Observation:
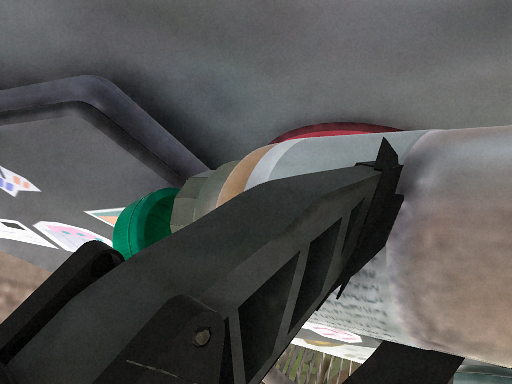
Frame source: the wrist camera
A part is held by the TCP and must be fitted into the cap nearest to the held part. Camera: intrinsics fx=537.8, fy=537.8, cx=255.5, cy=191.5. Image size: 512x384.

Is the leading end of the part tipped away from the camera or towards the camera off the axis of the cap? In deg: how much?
Away, 5°
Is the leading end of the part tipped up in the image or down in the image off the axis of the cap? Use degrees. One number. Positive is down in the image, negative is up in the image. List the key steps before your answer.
Leading end at (209, 220)
50 mm back along its center line: (326, 229)
If it were straight, that would be at (326, 185)
The difference has a component of 42.6 px down in the image
At about 3.46 px/mm, that's 42.6 / 3.46 = 12.3 mm
Its tail end leans asin(12.3 / 50) = 14° that way, so its leading end points up in the image
Answer: -14
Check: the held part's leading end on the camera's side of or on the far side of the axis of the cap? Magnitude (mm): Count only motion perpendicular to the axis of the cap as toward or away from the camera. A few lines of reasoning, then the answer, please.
Leading end at (209, 220), cap at (180, 238)
Gap along the axis ≈ 23.0 mm
Pushed straight in, it lands at (168, 232)
Its miss has a component of 9.9 px towards the camera
Scale that way ≈ 2.01 px/mm
Offset = 9.9 / 2.01 = 4.9 mm
Answer: Camera's side, 4.9 mm
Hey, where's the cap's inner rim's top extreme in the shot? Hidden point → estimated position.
(168, 195)
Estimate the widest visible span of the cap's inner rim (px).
88 px
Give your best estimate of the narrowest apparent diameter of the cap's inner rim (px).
67 px
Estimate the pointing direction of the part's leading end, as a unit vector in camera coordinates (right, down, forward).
[-0.73, -0.02, 0.68]
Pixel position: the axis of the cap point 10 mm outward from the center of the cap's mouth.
(197, 233)
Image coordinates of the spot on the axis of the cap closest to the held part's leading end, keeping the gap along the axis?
(221, 226)
